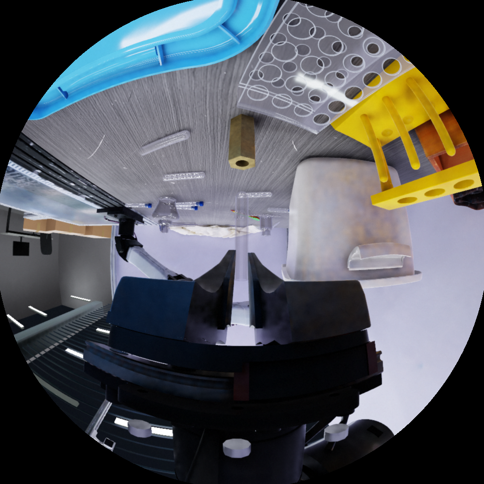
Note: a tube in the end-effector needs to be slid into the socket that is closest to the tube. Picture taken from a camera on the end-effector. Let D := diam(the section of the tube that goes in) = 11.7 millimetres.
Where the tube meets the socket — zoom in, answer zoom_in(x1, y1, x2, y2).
zoom_in(180, 130, 290, 240)
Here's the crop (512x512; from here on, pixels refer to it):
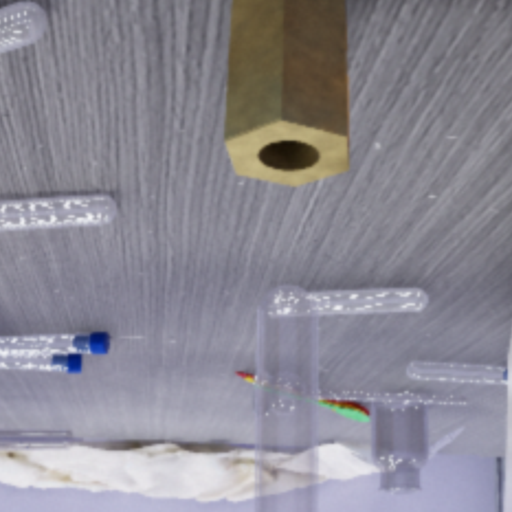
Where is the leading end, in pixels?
(288, 286)
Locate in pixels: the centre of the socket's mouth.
(289, 156)
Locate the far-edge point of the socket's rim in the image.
(288, 170)
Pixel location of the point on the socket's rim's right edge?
(320, 156)
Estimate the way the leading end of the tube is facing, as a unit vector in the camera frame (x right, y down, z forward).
[0.01, -1.00, 0.00]
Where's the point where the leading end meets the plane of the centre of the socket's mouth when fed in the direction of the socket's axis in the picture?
(290, 157)
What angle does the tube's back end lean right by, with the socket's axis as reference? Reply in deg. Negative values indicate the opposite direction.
0
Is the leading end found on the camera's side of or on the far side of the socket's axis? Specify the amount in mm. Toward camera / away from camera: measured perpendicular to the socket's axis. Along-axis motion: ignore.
far side, 0.5 mm
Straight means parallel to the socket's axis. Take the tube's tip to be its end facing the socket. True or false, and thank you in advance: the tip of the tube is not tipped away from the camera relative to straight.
True
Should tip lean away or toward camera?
away
